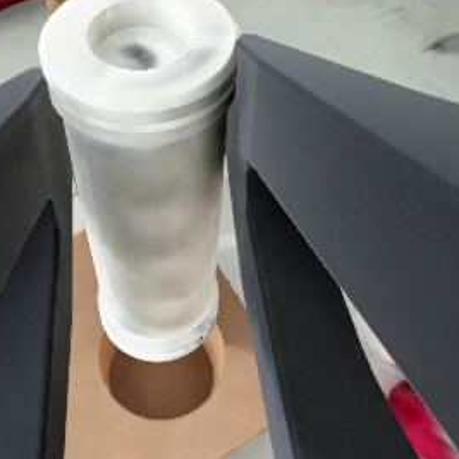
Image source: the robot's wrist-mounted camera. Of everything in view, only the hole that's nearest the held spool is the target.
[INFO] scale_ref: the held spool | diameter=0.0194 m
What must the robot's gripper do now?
Tilt the held spool's top 2° right and 12° down in the image, pivoting on its bottom. Move the held spool 5 mm down in the image. Then guide it straight in.
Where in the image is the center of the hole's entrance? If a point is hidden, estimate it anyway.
[162, 353]
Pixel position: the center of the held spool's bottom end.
[159, 307]
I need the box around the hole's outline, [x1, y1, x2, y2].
[99, 292, 224, 420]
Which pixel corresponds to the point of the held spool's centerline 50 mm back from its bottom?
[144, 86]
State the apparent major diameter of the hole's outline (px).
129 px
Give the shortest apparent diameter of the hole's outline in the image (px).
125 px
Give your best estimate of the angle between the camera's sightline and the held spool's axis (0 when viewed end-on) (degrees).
27°
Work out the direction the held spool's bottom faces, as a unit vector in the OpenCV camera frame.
[-0.02, 0.61, 0.79]
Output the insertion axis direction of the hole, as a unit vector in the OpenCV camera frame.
[-0.07, 0.43, 0.90]
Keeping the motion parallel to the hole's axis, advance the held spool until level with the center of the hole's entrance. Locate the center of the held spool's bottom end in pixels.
[159, 325]
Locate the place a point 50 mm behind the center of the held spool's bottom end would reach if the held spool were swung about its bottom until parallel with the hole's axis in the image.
[161, 172]
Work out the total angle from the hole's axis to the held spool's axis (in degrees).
12°
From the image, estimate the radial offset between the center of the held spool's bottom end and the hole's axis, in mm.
5 mm
